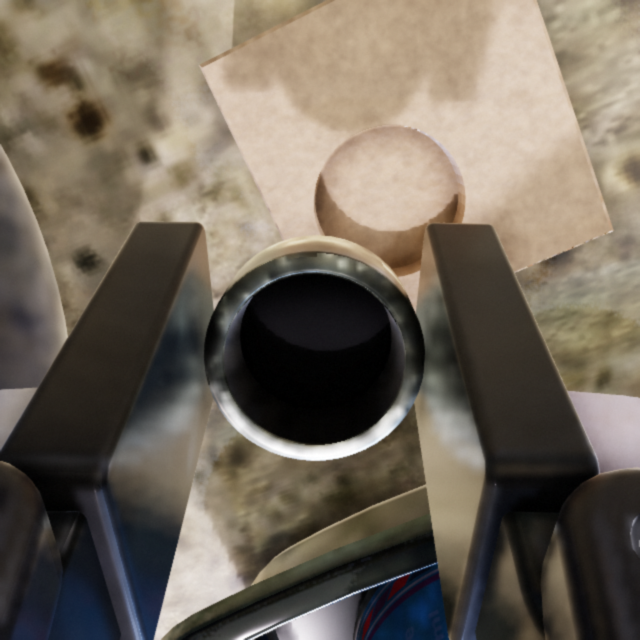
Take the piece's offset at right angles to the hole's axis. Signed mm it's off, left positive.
11.1 mm

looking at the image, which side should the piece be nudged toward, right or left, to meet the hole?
right

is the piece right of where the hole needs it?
no

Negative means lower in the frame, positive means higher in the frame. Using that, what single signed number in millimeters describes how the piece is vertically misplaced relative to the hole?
-11.6 mm

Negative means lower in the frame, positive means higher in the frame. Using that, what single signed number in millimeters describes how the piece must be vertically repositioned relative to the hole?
+11.6 mm

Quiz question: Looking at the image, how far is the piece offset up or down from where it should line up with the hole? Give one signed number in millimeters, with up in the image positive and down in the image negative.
-11.6 mm
